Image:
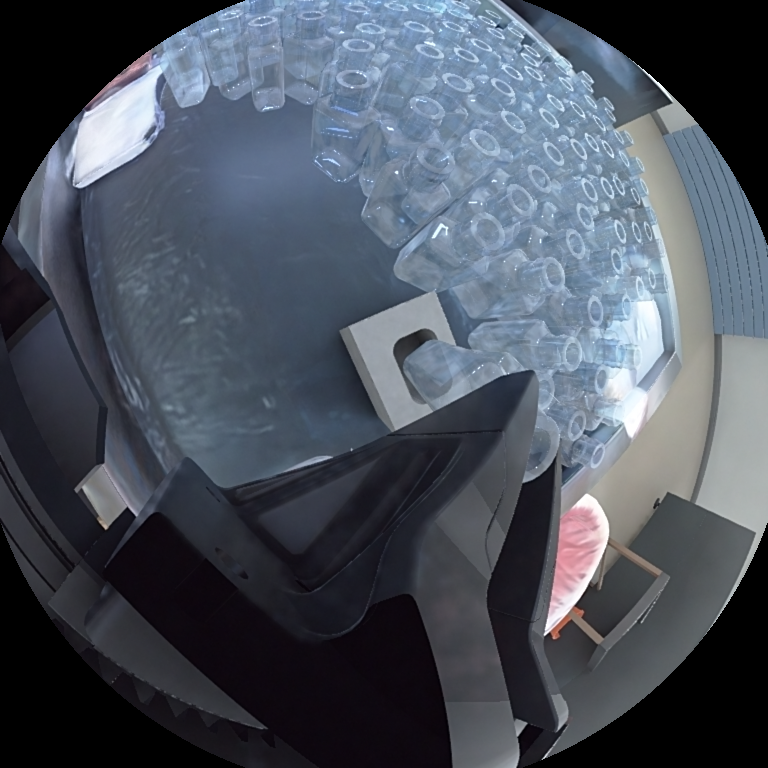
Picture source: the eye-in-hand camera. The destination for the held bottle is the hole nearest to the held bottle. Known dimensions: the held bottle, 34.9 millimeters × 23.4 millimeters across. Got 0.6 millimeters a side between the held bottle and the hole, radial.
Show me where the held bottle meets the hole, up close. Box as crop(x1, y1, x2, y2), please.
crop(280, 250, 610, 580)
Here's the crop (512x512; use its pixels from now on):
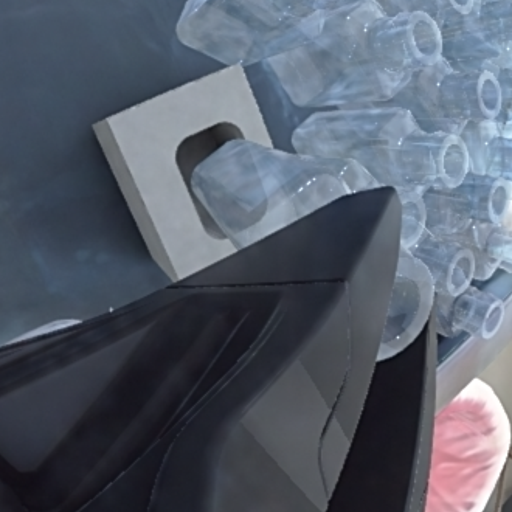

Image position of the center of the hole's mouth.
(223, 181)

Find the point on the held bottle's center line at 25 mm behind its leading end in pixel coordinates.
(269, 216)

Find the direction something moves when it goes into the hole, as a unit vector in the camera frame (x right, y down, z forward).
[-0.24, -0.15, 0.96]

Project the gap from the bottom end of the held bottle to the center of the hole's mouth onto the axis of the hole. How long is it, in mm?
5.2 mm

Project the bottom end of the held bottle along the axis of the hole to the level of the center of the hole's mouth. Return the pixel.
(235, 193)

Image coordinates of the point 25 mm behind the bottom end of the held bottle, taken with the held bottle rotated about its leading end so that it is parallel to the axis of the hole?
(281, 207)

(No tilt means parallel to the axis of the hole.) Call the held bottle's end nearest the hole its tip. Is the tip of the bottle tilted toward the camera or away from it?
away

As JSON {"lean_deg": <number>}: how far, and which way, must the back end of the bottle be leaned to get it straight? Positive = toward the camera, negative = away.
{"lean_deg": -6}

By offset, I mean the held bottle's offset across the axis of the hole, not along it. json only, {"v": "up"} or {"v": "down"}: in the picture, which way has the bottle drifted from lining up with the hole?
{"v": "down"}

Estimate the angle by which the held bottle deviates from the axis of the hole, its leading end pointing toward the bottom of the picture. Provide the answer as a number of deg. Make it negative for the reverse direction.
-7

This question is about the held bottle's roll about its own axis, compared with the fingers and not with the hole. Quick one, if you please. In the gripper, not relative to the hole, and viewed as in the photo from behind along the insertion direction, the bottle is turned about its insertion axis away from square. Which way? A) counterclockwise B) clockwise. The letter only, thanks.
A

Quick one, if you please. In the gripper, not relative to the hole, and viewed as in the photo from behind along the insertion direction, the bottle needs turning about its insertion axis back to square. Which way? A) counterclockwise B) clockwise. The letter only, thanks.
B

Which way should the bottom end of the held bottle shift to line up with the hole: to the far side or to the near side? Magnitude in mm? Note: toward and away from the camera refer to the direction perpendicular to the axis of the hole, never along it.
5.1 mm to the near side

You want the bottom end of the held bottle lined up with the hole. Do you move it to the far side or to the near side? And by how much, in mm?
5.1 mm to the near side

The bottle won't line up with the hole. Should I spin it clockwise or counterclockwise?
Spin it 15° clockwise.
